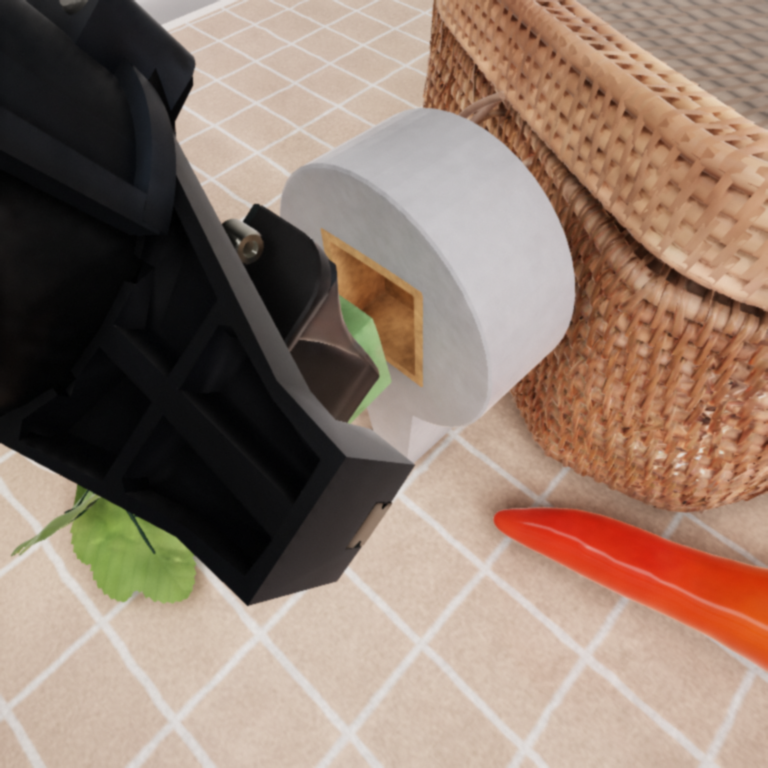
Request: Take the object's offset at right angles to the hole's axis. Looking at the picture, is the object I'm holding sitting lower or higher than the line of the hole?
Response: higher
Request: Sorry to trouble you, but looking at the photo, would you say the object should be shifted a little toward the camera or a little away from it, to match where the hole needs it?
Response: away
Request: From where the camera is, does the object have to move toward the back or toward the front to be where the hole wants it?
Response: back
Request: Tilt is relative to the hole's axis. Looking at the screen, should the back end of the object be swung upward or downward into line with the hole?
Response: upward
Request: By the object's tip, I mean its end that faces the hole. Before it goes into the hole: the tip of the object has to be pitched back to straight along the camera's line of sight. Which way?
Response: Away from the lens
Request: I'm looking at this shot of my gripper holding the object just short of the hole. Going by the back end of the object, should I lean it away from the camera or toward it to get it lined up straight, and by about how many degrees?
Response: Toward the camera, 7°
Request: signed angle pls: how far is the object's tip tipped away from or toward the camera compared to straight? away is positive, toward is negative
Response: -7°
